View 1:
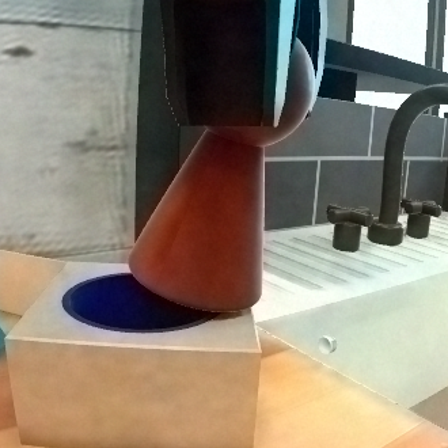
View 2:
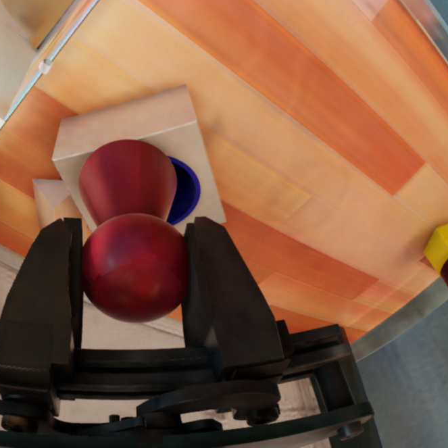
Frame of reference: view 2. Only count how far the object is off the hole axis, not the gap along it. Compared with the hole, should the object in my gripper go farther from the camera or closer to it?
It should go farther from the camera.
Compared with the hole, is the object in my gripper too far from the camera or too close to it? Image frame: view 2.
It's too close to the camera.
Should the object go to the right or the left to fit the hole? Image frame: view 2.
It should go to the right.
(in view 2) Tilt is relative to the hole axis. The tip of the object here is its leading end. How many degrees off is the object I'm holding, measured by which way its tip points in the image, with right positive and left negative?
-2.0°
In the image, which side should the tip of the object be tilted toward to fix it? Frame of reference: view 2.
Right
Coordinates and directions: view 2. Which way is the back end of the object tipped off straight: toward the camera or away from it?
The back end is tipped toward the camera.
